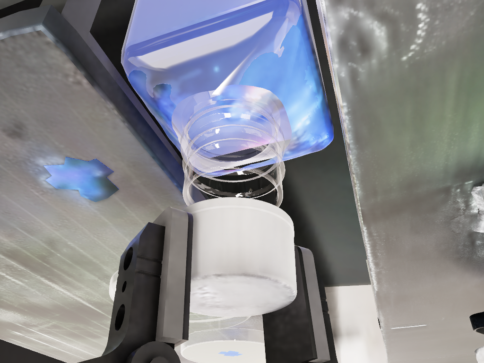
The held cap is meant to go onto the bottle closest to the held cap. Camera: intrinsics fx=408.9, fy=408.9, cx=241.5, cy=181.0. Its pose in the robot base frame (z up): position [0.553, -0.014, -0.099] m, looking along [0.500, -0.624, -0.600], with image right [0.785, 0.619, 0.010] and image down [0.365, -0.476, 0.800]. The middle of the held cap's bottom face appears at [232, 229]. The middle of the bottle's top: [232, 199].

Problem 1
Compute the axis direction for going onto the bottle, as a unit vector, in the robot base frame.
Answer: [0.00, 0.00, -1.00]
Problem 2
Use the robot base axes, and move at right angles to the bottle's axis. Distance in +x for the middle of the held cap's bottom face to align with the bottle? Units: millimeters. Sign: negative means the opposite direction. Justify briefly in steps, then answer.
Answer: Move right ≈ 0.2 mm, along [0.80, 0.60, 0.00]
Move away from the camera ≈ -5.9 mm, along [0.60, -0.80, 0.00]
x: 0.2 × 0.8 + -5.9 × 0.6 = -3.4 mm
Answer: -3.4
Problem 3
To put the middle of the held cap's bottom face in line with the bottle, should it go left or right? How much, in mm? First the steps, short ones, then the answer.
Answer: Leading end at [232, 229], bottle at [232, 199]
Gap along the axis ≈ 8.3 mm
Pushed straight on, it lands at [232, 208]
Its miss has a component of 0.5 px left
Scale that way ≈ 2.94 px/mm
Offset = 0.5 / 2.94 = 0.2 mm
Answer: Right, 0.2 mm
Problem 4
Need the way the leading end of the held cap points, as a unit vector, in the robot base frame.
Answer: [-0.02, 0.03, -1.00]
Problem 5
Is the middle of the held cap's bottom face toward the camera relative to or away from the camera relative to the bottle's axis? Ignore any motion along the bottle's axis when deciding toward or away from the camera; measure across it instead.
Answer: Away
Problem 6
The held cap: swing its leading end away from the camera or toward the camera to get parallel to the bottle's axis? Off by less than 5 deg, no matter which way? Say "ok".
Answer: ok
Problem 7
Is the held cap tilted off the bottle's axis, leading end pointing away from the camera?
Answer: No
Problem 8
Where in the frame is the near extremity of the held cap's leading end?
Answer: [232, 196]
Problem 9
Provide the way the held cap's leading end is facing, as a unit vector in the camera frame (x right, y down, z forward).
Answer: [-0.01, -0.82, 0.57]
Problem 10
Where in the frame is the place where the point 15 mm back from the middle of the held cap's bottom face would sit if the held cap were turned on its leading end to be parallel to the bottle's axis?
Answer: [231, 271]
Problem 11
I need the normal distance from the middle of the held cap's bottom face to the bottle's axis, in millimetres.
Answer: 5.9 mm
